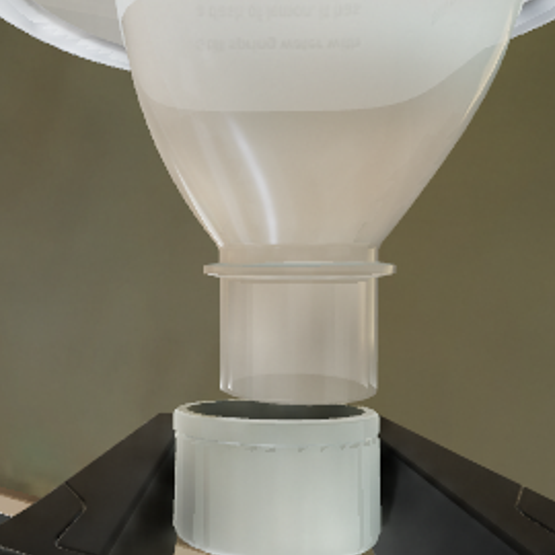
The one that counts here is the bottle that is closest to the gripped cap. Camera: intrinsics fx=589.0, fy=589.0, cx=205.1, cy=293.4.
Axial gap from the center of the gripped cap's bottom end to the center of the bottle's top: 3.5 mm
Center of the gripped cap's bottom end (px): x=274, y=408
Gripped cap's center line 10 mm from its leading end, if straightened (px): x=274, y=469
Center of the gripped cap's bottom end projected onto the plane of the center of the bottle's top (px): x=274, y=386
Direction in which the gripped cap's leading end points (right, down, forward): [0.01, -1.00, 0.08]
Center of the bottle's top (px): x=297, y=386
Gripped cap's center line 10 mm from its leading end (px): x=274, y=471
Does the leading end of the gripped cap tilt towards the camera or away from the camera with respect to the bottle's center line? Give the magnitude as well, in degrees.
8 degrees away
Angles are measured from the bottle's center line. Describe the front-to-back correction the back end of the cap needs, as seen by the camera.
Leaning away from the camera
